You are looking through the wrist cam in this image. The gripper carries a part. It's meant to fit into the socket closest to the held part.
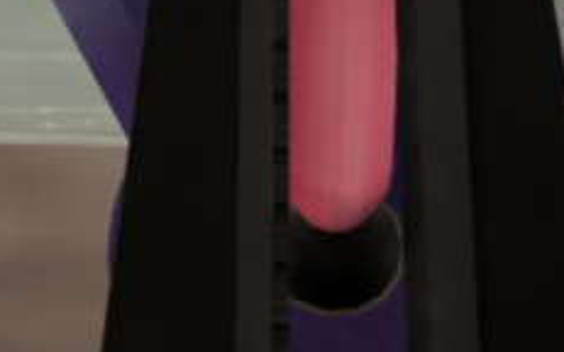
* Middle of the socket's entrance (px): (333, 246)
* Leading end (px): (334, 199)
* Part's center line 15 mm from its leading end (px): (340, 104)
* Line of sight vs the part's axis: 32 deg
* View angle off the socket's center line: 21 deg
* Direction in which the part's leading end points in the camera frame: [-0.01, 0.65, 0.76]
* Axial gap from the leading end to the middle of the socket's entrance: 2.0 mm
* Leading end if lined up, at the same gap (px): (334, 239)
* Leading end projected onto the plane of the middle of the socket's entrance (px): (333, 207)
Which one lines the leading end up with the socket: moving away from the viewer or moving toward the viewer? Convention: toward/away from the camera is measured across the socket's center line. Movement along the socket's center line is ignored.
Toward
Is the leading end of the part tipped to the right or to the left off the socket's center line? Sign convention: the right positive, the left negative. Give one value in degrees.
2
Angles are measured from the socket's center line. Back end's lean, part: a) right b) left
b
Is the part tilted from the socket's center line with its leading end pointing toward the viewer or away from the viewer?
Toward
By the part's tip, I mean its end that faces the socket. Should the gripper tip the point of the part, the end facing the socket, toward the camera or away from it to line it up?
Away from it
